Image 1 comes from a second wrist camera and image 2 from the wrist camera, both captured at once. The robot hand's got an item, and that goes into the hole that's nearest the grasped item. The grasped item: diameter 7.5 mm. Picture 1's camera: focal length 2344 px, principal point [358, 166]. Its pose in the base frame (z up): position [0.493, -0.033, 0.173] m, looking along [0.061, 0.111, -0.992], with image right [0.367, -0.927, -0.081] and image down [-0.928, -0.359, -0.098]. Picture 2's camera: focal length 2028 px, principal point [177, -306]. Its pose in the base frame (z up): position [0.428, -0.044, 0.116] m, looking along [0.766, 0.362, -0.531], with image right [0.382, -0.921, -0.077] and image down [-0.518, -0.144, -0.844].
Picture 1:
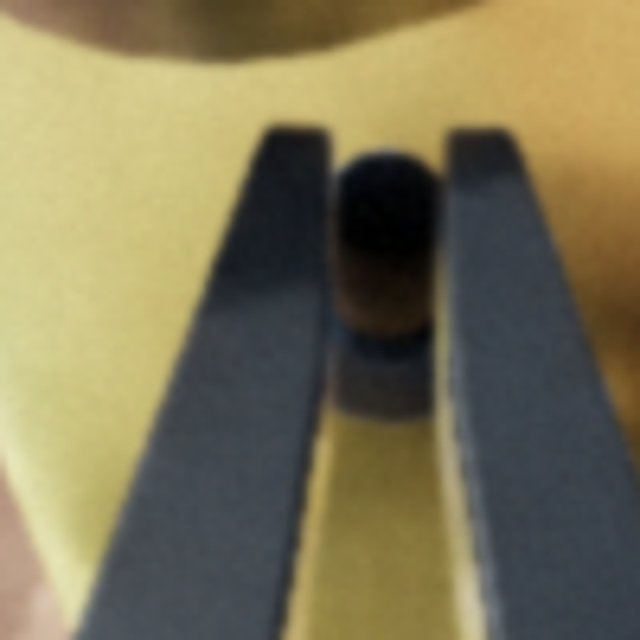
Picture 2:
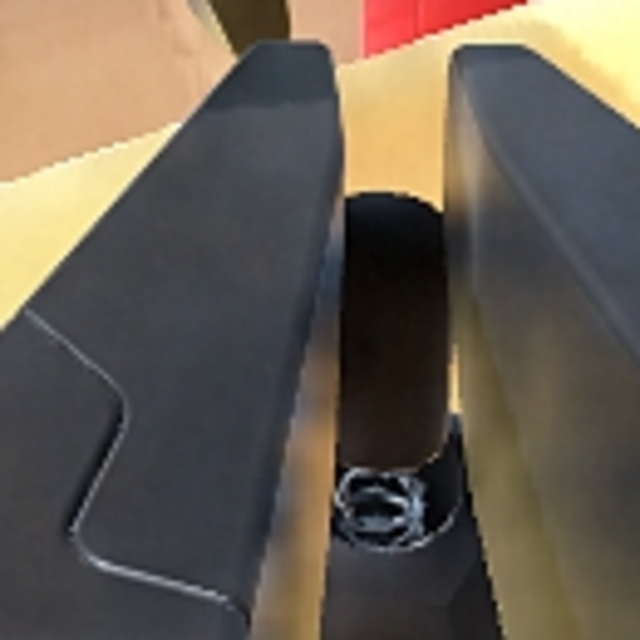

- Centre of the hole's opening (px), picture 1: [388, 290]
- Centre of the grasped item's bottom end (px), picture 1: [384, 285]
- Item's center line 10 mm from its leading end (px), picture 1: [386, 220]
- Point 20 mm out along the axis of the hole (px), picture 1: [364, 274]
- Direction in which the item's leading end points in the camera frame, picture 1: [0.00, 0.44, 0.90]
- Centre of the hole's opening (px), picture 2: [379, 473]
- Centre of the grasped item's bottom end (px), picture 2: [377, 435]
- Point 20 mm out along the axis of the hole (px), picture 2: [369, 218]
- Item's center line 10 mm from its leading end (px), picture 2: [382, 267]
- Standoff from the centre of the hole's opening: 3 mm
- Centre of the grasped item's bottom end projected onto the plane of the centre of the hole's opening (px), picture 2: [379, 470]
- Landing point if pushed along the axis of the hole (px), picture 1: [388, 287]
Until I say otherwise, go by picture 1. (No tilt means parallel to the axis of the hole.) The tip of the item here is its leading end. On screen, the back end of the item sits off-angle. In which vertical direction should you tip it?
Down
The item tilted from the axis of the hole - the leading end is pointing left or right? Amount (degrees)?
Left, 4°
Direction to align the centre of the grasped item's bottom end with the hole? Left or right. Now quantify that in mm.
0 mm
